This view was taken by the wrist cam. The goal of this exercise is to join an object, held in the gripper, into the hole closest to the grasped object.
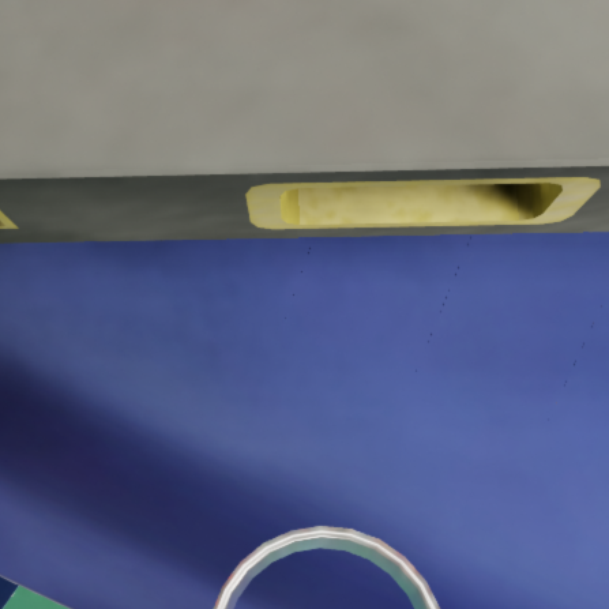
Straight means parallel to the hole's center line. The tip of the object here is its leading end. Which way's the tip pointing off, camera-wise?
Away from the camera.

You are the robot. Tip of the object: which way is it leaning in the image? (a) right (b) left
b

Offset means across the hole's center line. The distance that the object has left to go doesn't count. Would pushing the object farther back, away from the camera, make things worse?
No

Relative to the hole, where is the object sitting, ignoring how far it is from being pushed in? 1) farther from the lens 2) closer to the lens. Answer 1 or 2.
2

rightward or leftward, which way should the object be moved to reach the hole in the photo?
rightward
